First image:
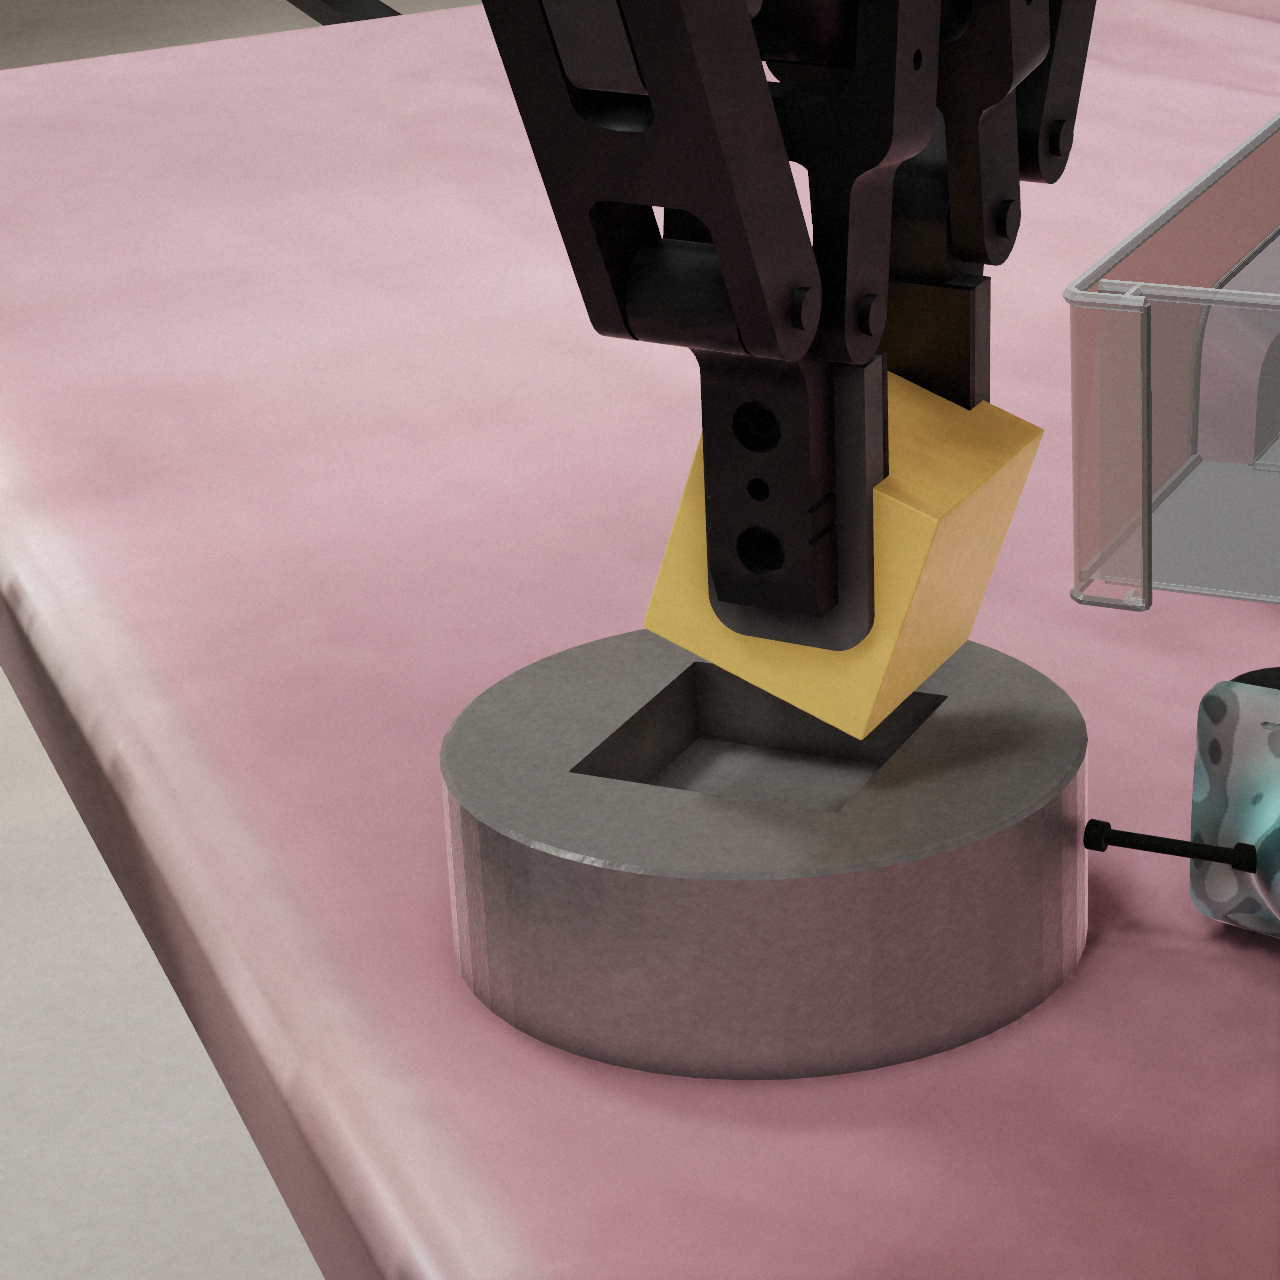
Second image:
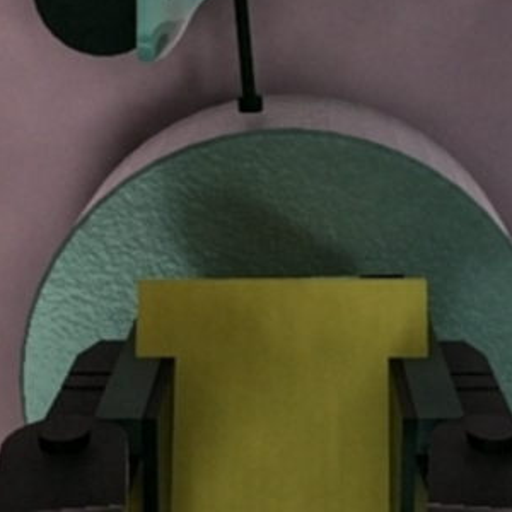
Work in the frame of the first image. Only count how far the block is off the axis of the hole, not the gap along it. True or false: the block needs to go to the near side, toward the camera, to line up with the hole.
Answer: False
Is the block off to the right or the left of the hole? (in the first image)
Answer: It's off to the right.
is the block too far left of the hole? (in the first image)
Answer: no
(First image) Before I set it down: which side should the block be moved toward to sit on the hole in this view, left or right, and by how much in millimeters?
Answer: Left, 6.5 millimeters
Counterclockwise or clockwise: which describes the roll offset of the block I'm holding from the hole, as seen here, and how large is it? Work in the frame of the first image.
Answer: Clockwise, 2°.
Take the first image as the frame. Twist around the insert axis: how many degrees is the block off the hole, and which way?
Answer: 2°, clockwise
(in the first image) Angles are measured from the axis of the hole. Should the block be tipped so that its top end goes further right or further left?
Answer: left
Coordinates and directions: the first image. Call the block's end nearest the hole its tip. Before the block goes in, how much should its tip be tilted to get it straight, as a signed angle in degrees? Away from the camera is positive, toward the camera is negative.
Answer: -10°
